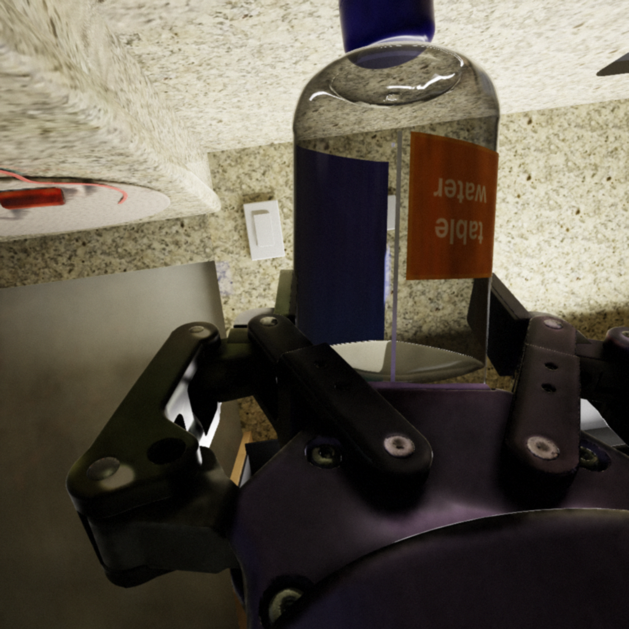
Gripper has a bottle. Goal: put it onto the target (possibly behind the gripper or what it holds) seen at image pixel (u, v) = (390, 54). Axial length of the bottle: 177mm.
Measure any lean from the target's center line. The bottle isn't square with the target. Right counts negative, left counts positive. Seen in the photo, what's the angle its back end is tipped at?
8.0°
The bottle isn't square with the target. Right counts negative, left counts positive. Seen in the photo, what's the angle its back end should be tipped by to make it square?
-8.0°
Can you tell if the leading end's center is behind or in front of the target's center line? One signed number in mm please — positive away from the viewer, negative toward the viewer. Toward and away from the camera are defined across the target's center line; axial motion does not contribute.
-0.1
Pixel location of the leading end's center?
[394, 78]
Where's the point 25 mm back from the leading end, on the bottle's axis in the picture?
[391, 154]
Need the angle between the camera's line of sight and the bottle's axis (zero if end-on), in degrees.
68.9
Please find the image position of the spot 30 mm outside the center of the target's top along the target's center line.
[399, 145]
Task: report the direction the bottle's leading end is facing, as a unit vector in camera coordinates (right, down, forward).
[0.01, -0.99, -0.13]
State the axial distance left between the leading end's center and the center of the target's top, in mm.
8.0
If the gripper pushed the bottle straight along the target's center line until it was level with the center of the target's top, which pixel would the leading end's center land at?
[391, 53]
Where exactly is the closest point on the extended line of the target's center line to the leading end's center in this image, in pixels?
[392, 78]
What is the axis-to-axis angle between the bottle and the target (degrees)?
8.1
